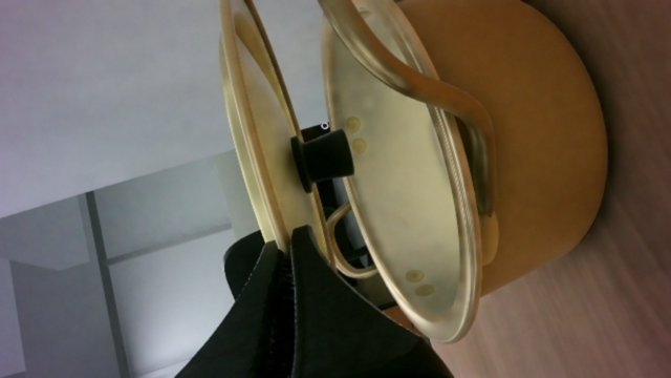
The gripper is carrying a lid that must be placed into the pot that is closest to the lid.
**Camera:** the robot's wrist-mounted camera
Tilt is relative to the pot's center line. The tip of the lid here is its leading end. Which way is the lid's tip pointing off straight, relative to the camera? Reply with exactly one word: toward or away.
toward
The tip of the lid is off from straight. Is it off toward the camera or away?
toward
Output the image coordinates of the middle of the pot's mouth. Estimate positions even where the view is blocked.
(373, 168)
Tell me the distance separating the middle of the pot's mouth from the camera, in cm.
19.7 cm
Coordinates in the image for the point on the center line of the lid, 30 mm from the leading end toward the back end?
(290, 166)
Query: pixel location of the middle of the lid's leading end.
(351, 149)
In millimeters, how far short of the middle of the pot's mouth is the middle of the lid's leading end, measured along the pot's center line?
8.3 mm
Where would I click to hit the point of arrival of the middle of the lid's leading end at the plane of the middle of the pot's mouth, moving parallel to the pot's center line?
(367, 145)
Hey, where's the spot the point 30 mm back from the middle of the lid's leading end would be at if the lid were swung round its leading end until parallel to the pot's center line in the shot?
(290, 166)
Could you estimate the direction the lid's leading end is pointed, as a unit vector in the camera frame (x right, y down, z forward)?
[0.96, -0.27, -0.03]
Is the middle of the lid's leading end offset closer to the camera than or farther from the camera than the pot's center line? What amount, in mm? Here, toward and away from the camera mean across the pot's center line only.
Closer, 1.2 mm
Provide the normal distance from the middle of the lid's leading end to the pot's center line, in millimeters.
11.8 mm
